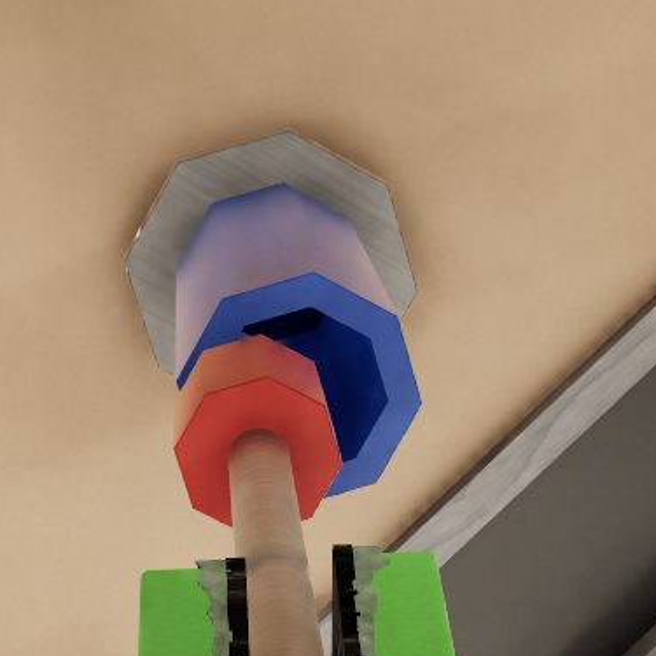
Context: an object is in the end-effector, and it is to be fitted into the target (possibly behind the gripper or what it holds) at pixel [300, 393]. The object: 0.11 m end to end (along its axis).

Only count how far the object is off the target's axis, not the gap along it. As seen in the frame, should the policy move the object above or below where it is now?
Below

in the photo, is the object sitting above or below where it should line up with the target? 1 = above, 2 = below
1

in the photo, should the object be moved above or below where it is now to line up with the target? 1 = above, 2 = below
2

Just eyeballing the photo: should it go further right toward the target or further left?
It should go further right.

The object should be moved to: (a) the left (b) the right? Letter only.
b
